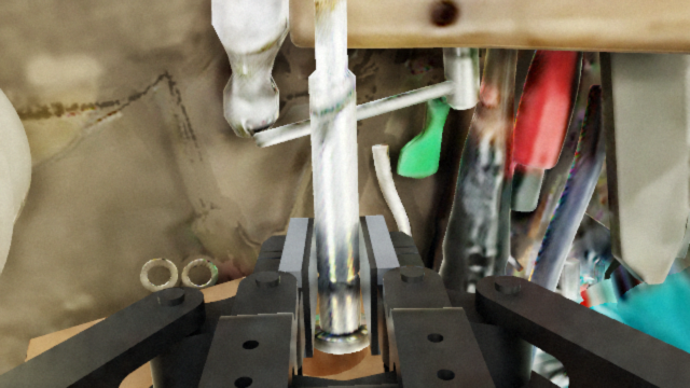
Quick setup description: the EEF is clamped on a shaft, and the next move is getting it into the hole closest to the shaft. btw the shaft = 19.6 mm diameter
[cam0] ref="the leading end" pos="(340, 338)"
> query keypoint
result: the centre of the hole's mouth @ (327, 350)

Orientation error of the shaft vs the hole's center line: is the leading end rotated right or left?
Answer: Left
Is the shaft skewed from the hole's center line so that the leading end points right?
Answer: No
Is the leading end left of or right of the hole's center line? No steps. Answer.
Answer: Right
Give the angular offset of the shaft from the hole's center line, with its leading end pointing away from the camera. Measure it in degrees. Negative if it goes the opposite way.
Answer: -2
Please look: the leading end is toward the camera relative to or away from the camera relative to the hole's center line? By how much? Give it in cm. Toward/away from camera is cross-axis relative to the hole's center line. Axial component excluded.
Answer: Away, 0.26 cm
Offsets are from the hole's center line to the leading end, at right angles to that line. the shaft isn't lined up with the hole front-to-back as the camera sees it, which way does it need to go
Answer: forward, toward the camera
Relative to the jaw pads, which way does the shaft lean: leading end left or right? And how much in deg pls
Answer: 0°
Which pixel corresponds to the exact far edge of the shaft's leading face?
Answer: (337, 321)
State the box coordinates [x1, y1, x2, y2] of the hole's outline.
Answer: [287, 327, 368, 376]
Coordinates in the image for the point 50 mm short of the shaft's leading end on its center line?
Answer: (335, 172)
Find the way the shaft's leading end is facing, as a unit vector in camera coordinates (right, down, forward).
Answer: [0.03, 0.96, 0.28]
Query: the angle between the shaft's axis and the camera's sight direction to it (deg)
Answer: 59°
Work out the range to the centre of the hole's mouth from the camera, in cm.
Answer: 16.6 cm
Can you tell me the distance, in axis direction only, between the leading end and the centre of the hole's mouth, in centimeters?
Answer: 0.15 cm
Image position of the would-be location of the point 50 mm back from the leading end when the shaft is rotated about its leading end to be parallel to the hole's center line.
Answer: (316, 175)
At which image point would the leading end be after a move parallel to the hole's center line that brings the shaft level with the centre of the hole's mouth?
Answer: (341, 342)
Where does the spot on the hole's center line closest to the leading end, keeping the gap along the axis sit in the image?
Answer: (327, 345)
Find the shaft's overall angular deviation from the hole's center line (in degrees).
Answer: 6°
